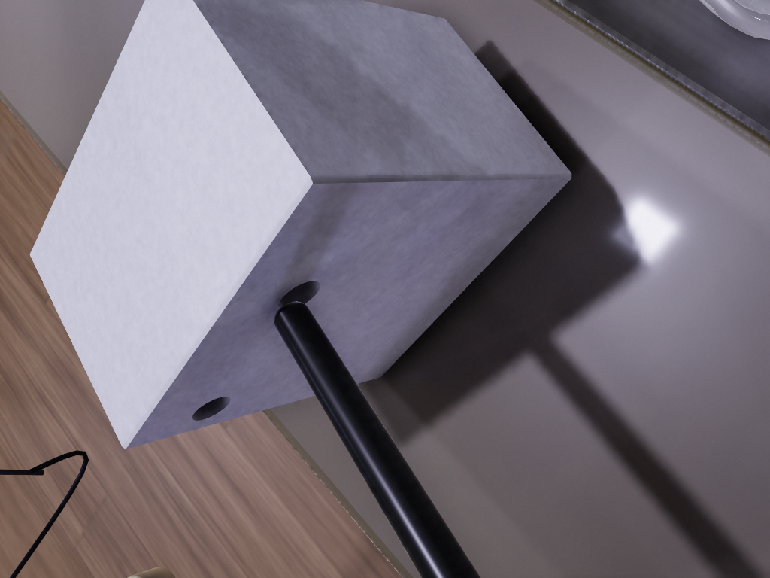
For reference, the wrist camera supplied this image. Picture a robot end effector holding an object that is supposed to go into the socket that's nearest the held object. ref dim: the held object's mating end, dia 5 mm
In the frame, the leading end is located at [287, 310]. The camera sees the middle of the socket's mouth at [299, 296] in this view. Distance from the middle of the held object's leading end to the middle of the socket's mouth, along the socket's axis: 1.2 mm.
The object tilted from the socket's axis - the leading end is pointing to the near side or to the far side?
Far side
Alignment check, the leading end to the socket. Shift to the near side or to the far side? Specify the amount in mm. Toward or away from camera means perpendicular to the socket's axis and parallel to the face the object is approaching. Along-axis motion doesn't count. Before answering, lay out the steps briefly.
Leading end at [287, 310], socket at [299, 296]
Gap along the axis ≈ 1.2 mm
Pushed straight in, it lands at [283, 303]
Its miss has a component of 2.2 px to the near side
Scale that way ≈ 3.24 px/mm
Offset = 2.2 / 3.24 = 0.7 mm
So: Far side, 0.7 mm
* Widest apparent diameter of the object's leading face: 38 px
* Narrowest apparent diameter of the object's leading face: 19 px
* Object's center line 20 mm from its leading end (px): [369, 443]
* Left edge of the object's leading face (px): [271, 320]
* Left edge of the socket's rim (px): [278, 308]
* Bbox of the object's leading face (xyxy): [271, 297, 304, 323]
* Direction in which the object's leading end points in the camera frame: [-0.51, -0.72, 0.47]
